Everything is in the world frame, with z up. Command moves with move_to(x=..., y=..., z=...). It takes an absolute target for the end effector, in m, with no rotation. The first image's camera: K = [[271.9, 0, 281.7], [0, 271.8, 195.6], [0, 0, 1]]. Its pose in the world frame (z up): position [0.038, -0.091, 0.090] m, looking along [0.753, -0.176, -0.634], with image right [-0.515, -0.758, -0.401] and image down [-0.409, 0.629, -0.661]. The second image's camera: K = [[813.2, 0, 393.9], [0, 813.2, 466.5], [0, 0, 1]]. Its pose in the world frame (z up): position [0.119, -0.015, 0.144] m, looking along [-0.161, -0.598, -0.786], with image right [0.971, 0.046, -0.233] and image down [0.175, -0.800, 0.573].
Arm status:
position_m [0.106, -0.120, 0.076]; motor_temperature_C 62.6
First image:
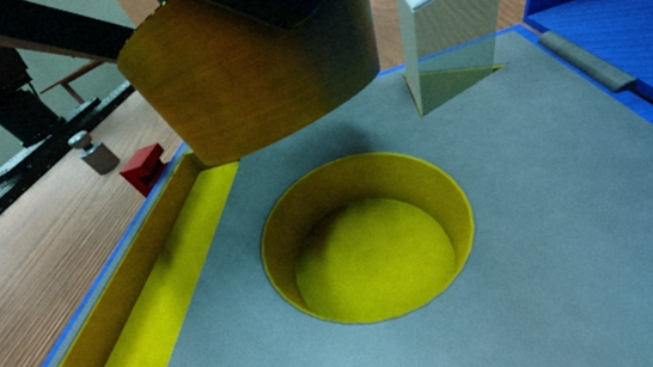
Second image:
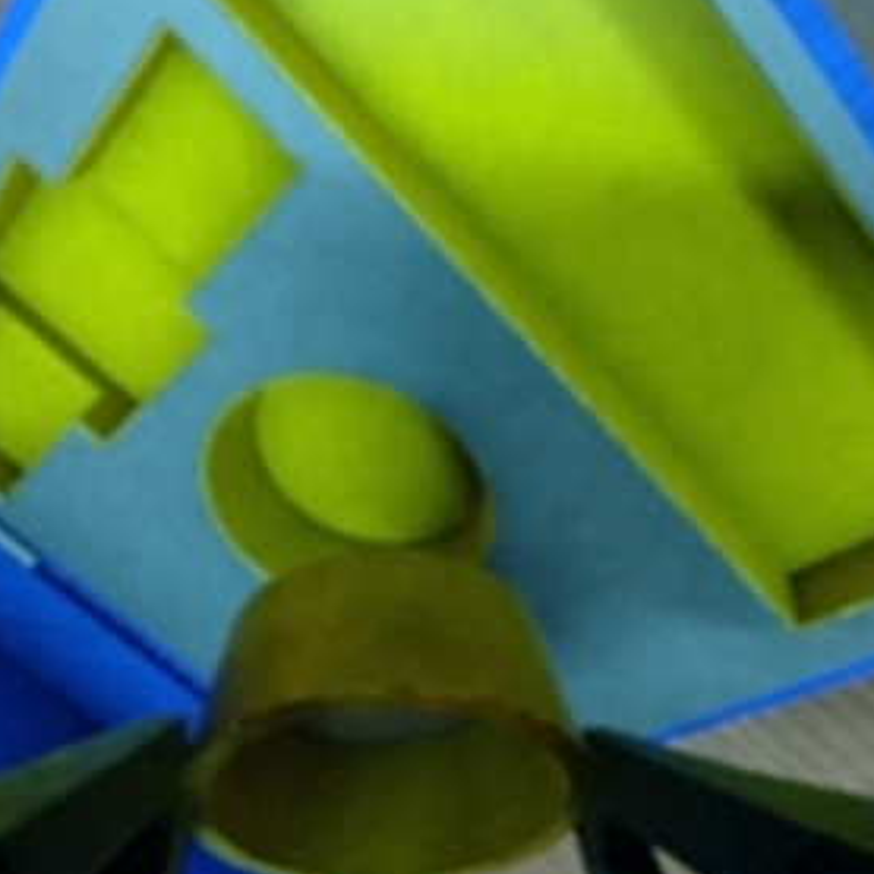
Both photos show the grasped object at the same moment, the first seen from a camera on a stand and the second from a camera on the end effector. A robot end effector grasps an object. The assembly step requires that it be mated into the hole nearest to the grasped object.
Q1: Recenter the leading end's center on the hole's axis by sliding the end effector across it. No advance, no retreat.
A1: move_to(x=0.090, y=-0.118, z=0.076)
